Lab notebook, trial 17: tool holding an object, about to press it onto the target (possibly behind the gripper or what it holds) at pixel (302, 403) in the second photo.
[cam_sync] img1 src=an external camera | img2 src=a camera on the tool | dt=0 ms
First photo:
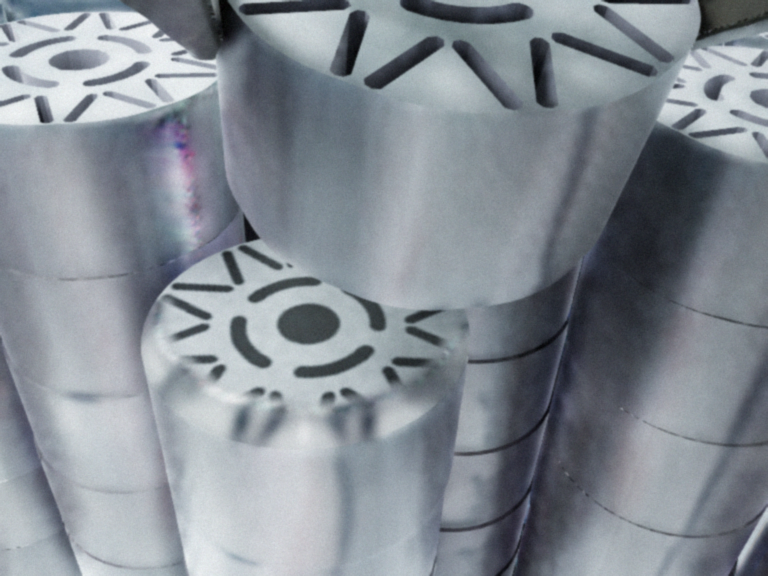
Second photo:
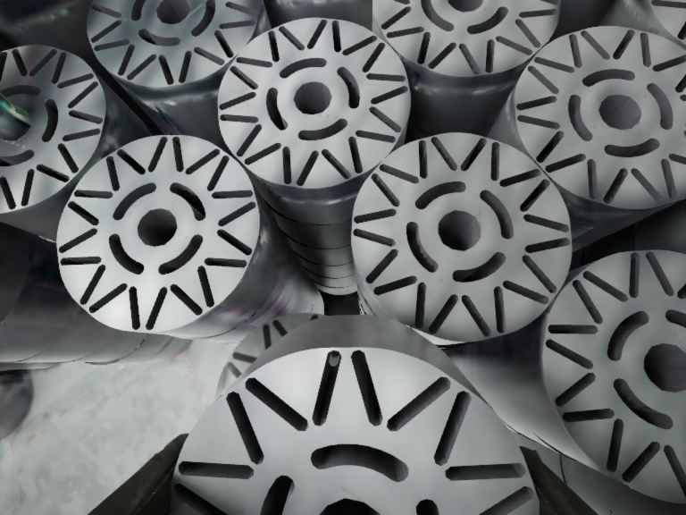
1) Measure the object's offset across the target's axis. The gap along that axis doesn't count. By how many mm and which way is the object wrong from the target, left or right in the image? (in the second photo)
22.3 mm right
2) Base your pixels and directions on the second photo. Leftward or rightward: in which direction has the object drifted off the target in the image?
Rightward
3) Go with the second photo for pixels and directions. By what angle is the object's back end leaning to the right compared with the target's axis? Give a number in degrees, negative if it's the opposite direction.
1
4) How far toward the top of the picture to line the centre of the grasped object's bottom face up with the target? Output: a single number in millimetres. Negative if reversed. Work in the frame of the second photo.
4.7
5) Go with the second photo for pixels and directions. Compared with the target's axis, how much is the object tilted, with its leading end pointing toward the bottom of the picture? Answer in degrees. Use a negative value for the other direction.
-14
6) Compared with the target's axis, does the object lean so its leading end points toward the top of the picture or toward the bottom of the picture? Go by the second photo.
Up
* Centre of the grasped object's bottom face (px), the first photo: (420, 156)
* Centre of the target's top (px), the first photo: (308, 323)
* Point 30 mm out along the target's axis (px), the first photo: (305, 212)
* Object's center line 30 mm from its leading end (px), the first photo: (445, 18)
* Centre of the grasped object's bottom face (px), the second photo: (353, 438)
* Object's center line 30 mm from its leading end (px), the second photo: (350, 501)
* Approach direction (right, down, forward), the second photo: [0.06, 0.24, 0.97]
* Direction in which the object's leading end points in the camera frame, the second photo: [0.05, -0.01, 1.00]
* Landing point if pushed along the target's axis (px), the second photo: (356, 415)
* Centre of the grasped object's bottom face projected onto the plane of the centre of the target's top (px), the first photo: (407, 325)
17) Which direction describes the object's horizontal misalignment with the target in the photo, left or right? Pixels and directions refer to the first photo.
Right
